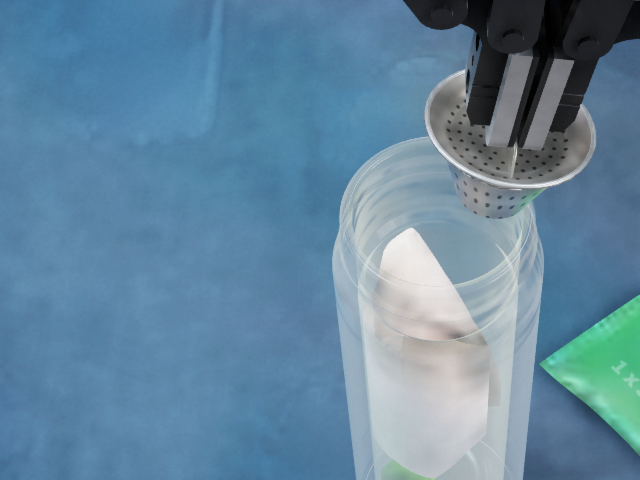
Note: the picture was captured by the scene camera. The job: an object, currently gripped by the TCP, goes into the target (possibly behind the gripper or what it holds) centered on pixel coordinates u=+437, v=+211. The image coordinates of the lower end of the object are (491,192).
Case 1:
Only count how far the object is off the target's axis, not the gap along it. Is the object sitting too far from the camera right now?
Yes
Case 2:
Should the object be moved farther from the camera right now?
No
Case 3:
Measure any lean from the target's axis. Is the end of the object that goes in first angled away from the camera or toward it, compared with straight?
toward
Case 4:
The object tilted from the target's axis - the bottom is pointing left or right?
Left
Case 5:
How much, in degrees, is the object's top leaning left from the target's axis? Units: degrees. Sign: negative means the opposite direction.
-9
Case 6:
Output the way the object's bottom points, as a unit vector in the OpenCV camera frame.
[-0.10, 0.65, 0.75]
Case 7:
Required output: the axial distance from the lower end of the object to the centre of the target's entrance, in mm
4.9 mm
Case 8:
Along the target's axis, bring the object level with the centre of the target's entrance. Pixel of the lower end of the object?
(490,202)
